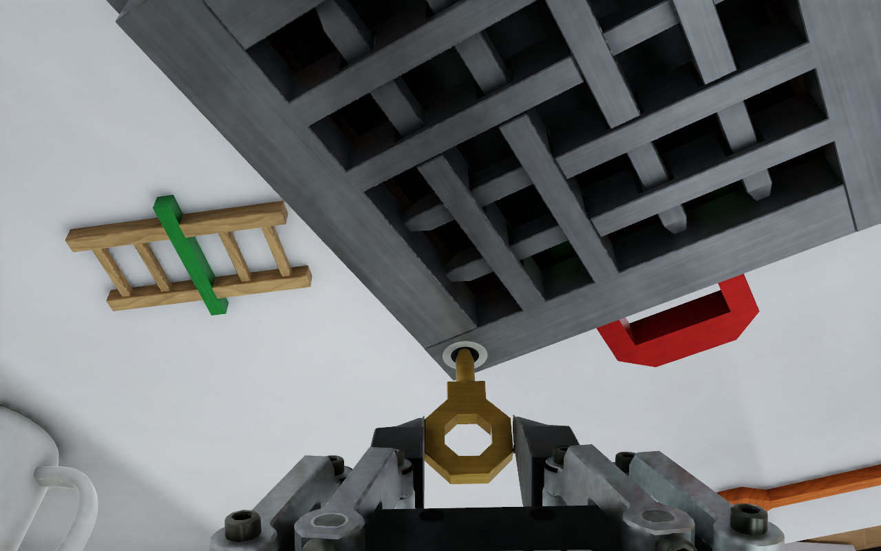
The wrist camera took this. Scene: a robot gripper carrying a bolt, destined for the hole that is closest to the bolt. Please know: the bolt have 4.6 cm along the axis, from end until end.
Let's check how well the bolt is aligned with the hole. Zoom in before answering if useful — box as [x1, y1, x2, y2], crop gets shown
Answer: [400, 330, 540, 470]
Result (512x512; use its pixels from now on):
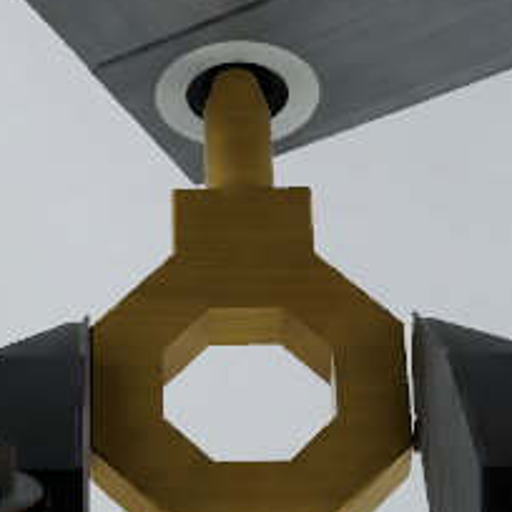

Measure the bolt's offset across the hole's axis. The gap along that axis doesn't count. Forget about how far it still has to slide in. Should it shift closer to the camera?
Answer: No

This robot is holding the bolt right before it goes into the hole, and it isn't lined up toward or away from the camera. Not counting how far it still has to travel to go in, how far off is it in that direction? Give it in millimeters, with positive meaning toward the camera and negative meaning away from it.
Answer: +3.3 mm

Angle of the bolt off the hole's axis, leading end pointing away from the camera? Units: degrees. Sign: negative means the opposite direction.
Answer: -4

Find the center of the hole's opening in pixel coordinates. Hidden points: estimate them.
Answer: (237, 95)

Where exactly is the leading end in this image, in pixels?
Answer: (235, 78)

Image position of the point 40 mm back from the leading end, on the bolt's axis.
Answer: (251, 484)

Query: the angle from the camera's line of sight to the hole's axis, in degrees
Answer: 51°

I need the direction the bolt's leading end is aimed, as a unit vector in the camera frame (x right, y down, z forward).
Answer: [-0.01, -0.75, 0.67]

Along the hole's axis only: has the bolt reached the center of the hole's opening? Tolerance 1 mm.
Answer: Yes

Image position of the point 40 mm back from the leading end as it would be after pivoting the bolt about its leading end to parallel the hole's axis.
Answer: (255, 468)

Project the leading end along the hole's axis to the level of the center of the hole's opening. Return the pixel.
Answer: (234, 71)
